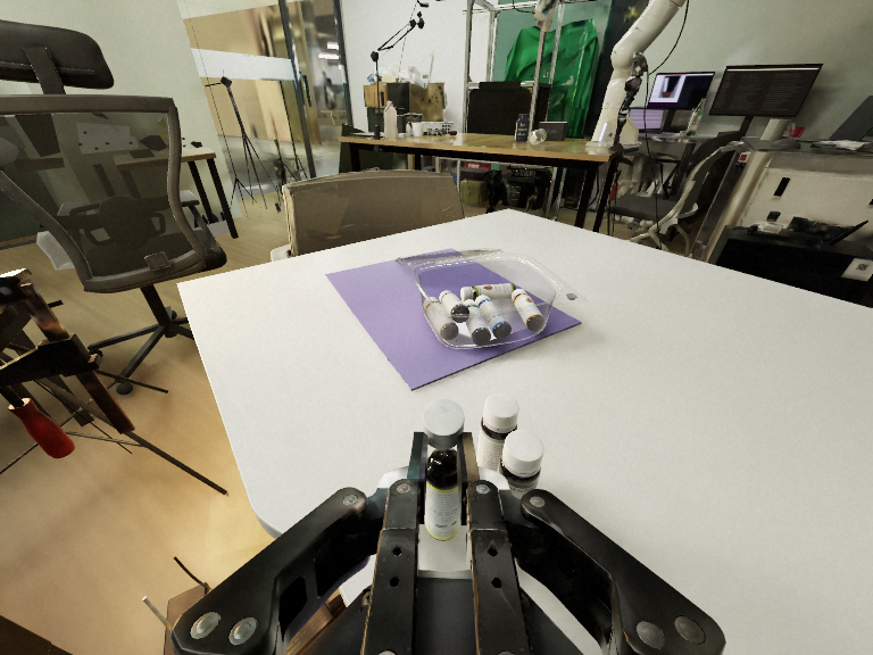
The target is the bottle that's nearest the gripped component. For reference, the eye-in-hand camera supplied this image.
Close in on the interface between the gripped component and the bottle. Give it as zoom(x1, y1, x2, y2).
zoom(380, 370, 500, 490)
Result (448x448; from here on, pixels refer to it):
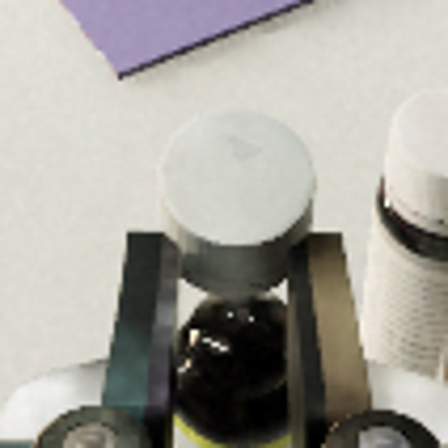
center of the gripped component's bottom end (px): (234, 225)
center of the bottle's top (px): (242, 329)
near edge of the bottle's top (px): (241, 378)
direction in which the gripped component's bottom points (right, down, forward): [-0.01, 0.72, 0.69]
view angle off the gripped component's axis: 29 deg
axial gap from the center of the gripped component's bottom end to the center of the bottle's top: 0.0221 m
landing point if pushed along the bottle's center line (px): (231, 324)
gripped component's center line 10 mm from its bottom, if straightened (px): (235, 176)
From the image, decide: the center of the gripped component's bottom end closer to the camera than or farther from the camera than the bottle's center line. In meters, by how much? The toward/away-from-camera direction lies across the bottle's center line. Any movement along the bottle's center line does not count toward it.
farther, 0.0007 m
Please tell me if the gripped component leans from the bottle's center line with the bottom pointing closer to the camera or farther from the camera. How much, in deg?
farther, 11 deg
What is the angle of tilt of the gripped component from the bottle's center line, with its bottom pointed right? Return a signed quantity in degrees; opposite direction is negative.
-1
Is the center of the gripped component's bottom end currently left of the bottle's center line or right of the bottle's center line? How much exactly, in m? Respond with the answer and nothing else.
left, 0.0017 m
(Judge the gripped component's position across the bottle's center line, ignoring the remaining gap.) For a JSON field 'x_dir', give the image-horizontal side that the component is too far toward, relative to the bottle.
left
